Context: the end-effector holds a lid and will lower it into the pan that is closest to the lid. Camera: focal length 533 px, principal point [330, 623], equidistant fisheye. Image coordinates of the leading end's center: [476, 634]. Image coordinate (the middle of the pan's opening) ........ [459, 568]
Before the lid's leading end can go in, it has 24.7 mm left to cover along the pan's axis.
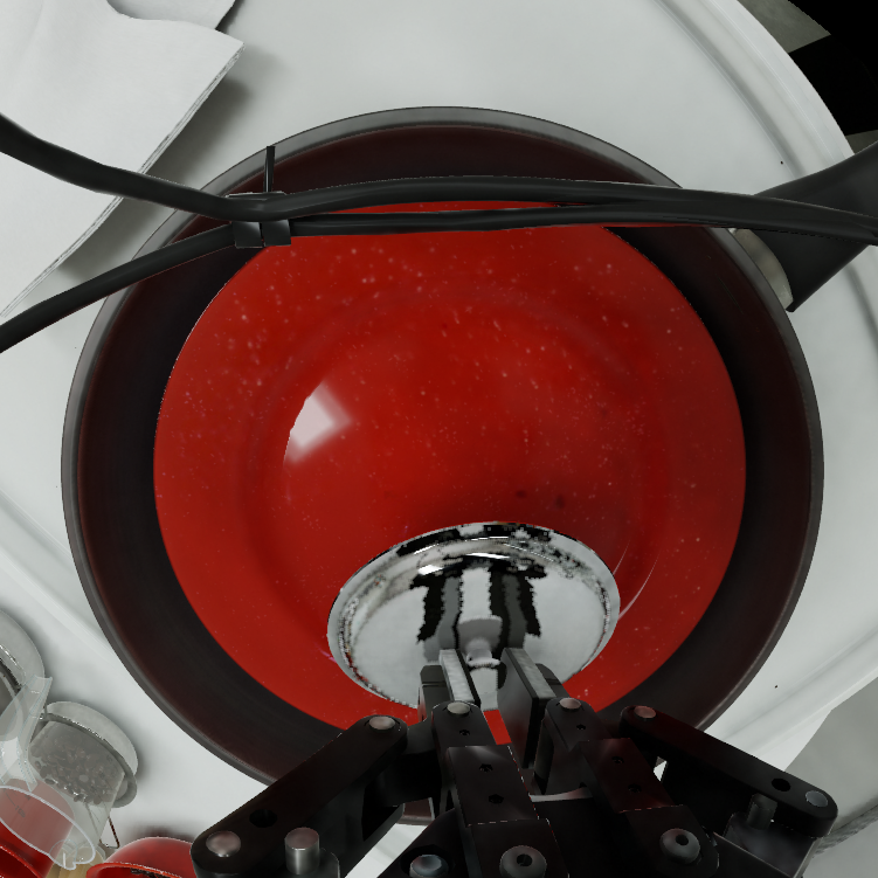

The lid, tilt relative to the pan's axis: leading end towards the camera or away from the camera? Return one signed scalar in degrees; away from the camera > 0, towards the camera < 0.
-18
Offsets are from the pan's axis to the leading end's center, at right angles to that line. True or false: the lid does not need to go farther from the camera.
True
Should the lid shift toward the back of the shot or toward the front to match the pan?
Toward the front
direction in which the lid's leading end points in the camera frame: [0.05, -0.78, 0.62]
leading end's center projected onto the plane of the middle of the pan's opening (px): [470, 595]
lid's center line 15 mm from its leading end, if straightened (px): [480, 662]
